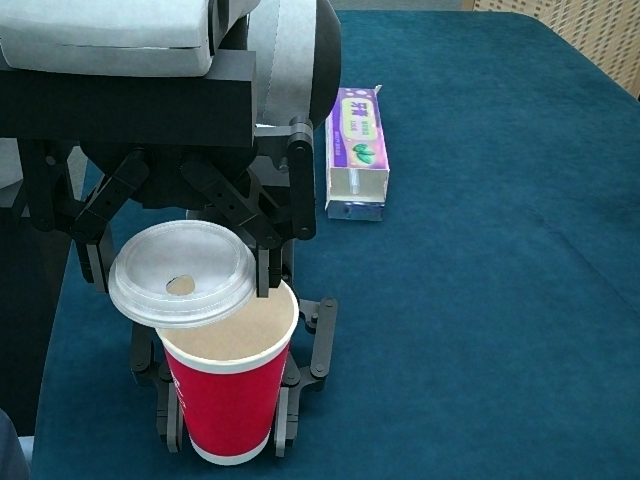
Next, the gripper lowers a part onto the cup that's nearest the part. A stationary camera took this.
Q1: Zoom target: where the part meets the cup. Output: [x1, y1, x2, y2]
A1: [50, 120, 400, 470]
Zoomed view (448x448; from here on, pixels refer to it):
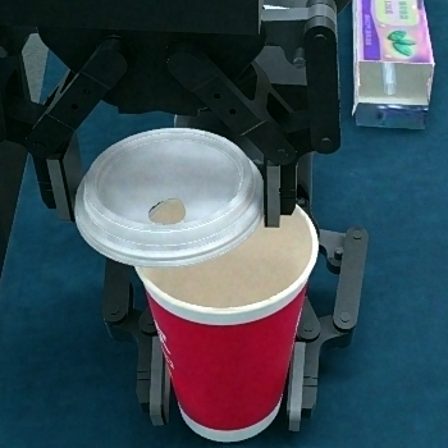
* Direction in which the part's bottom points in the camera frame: [-0.05, 0.79, 0.61]
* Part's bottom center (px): (172, 201)
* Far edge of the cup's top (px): (221, 181)
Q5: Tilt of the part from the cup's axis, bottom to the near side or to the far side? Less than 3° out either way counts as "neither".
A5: neither
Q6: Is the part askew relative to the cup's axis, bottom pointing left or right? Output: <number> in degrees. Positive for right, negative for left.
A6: 1
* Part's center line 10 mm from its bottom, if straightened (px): (171, 183)
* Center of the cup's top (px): (226, 241)
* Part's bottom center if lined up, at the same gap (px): (226, 232)
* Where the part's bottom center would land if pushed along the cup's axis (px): (173, 210)
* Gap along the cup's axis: 5.3 mm
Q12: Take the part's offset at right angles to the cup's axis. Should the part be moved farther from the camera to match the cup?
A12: No
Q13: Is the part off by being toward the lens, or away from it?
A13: Away from the lens, 21.8 mm.
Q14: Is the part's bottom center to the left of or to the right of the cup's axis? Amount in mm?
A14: Left, 22.3 mm
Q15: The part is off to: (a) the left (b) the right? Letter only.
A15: a
